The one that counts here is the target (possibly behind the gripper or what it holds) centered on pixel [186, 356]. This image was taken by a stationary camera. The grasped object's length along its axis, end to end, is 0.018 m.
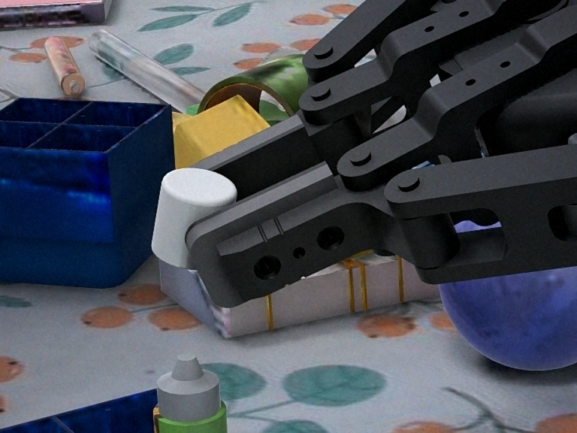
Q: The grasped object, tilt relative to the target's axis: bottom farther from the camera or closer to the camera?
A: Farther
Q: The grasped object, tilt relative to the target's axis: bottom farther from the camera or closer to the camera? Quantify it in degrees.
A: Farther, 8°
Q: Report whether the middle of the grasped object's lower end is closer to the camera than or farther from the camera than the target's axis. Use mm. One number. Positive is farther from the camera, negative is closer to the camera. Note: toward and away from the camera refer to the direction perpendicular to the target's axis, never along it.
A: +2.5
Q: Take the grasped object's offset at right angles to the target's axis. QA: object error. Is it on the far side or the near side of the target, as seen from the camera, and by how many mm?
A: Far side, 2.5 mm
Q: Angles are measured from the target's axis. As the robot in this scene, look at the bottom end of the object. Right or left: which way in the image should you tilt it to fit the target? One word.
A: right
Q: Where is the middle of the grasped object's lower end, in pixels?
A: (188, 252)
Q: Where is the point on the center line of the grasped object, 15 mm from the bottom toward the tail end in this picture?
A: (198, 196)
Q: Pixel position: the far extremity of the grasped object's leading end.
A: (188, 234)
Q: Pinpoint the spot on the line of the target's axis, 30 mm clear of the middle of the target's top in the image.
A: (179, 240)
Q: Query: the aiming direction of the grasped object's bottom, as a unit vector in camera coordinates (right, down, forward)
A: [-0.17, 0.88, 0.45]
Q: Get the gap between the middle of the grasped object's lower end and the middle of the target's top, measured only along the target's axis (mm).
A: 26.0 mm
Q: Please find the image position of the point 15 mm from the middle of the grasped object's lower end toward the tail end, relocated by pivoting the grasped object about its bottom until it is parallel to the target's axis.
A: (184, 192)
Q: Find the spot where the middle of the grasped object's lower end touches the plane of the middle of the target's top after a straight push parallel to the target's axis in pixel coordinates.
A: (194, 352)
